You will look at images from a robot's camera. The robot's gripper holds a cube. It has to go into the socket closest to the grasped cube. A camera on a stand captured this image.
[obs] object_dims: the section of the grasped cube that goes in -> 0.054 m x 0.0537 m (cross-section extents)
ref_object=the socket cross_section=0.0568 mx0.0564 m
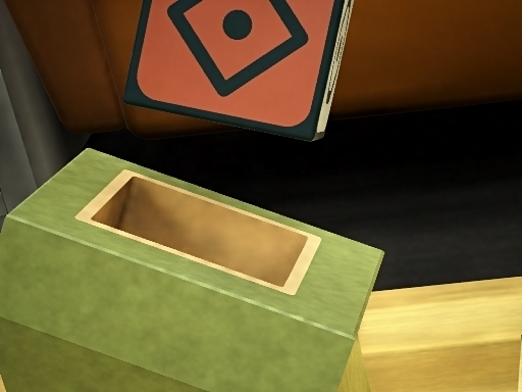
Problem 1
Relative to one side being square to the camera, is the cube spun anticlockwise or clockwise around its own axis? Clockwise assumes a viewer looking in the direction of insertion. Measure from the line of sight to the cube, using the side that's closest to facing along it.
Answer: clockwise

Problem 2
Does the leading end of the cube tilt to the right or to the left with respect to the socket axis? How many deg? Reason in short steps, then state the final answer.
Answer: Leading end at [227, 122]
30 mm back along its center line: [247, 17]
If it were straight, that would be at [259, 22]
The difference has a component of 12.1 px to the left
At about 3.56 px/mm, that's 12.1 / 3.56 = 3.4 mm
Its back end leans asin(3.4 / 30) = 7° that way, so its leading end points to the right
So: right, 7°

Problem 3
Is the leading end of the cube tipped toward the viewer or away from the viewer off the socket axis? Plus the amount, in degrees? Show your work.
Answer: If it were straight, the cube would be seen about 77° from end-on
It's seen about 88° from end-on
Its back end leans 88 - 77 = 11° away from the viewer, so its leading end points toward the viewer
So: toward, 11°
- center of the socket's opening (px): [204, 228]
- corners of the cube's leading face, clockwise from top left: [121, 103], [149, 104], [323, 139], [313, 142]
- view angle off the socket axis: 74°
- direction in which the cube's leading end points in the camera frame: [-0.20, 0.98, 0.06]

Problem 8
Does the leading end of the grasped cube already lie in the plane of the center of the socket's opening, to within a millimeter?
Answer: no
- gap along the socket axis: 31.9 mm
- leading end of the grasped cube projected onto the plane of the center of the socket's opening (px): [194, 225]
